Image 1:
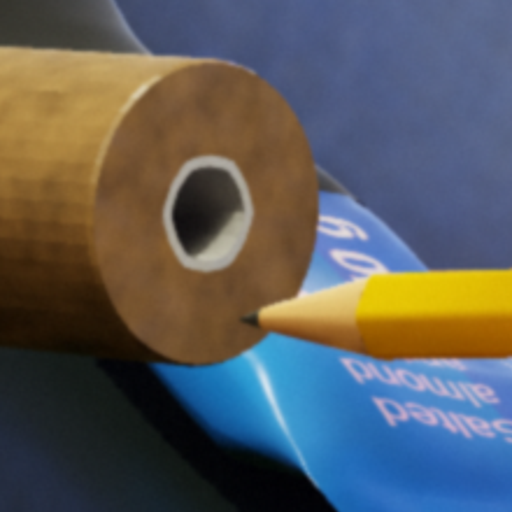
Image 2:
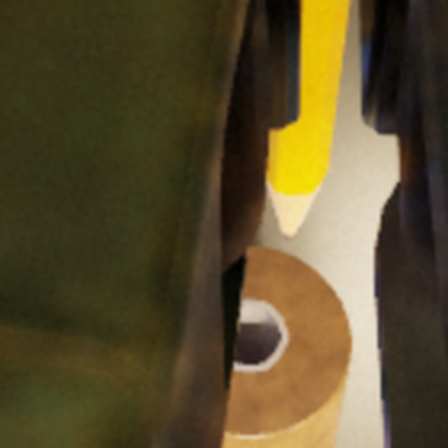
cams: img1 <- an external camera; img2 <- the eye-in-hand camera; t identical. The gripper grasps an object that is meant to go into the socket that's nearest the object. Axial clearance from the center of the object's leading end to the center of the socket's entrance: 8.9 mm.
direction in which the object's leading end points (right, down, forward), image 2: [-0.02, 0.65, 0.76]
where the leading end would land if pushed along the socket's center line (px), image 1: (167, 312)
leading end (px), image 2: (287, 239)
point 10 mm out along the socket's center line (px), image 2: (250, 292)
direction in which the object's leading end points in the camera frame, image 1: [-0.76, 0.03, 0.64]
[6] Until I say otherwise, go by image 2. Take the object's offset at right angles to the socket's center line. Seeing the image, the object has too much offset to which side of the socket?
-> The right
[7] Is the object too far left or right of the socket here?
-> right
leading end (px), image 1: (241, 319)
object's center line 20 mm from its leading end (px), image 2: (295, 152)
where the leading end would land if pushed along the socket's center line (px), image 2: (284, 277)
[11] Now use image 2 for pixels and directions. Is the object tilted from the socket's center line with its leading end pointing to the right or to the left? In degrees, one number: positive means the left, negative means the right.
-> 0
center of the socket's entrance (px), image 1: (208, 213)
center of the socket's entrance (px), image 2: (248, 335)
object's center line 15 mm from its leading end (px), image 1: (371, 316)
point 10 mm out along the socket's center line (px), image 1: (292, 220)
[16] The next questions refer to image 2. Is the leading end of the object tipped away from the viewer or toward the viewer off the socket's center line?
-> away
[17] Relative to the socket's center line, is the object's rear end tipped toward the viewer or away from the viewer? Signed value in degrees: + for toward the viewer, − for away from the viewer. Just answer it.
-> +5
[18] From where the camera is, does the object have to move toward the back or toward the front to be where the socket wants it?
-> front
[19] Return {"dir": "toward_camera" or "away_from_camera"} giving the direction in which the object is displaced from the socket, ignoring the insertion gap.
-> {"dir": "away_from_camera"}
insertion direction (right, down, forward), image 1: [-0.76, -0.05, 0.65]
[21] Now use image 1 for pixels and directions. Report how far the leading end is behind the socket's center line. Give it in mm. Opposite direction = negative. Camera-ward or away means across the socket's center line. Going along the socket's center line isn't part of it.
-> -3.5
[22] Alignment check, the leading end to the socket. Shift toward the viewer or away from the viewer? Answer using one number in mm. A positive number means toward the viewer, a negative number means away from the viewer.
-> -3.5
